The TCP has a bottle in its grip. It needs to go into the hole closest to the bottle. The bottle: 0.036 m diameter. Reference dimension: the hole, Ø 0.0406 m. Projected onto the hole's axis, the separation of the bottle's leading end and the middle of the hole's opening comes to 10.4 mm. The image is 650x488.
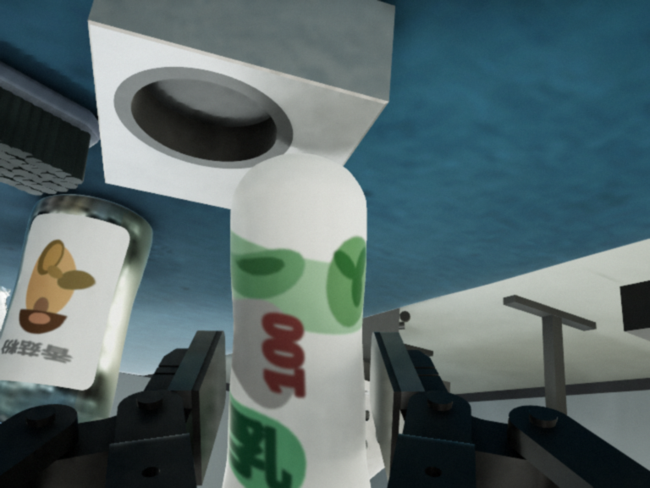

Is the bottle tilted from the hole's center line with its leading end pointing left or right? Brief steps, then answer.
Leading end at (299, 164)
50 mm back along its center line: (297, 351)
If it were straight, that would be at (276, 346)
The difference has a component of 25.5 px right
At about 4.02 px/mm, that's 25.5 / 4.02 = 6.3 mm
Its tail end leans asin(6.3 / 50) = 7° that way, so its leading end points left
So: left
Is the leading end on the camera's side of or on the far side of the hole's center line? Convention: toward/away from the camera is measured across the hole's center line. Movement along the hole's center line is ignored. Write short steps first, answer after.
Leading end at (299, 164), hole at (205, 124)
Gap along the axis ≈ 10.4 mm
Pushed straight in, it lands at (303, 132)
Its miss has a component of 11.3 px towards the camera
Scale that way ≈ 1.91 px/mm
Offset = 11.3 / 1.91 = 5.9 mm
So: camera's side
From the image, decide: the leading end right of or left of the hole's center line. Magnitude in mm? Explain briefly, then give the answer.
Leading end at (299, 164), hole at (205, 124)
Gap along the axis ≈ 10.4 mm
Pushed straight in, it lands at (303, 132)
Its miss has a component of 98.2 px right
Scale that way ≈ 3.61 px/mm
Offset = 98.2 / 3.61 = 27.2 mm
So: right, 27.2 mm
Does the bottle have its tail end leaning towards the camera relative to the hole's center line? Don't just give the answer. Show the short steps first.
If it were straight, the bottle would be seen about 61° from end-on
It's seen about 70° from end-on
Its tail end leans 70 - 61 = 9° away from the camera, so its leading end points towards the camera
So: no
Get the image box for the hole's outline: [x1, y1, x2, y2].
[130, 78, 276, 161]
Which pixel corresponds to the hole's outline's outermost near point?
(206, 81)
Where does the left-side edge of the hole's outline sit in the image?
(131, 110)
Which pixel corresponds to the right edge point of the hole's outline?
(276, 138)
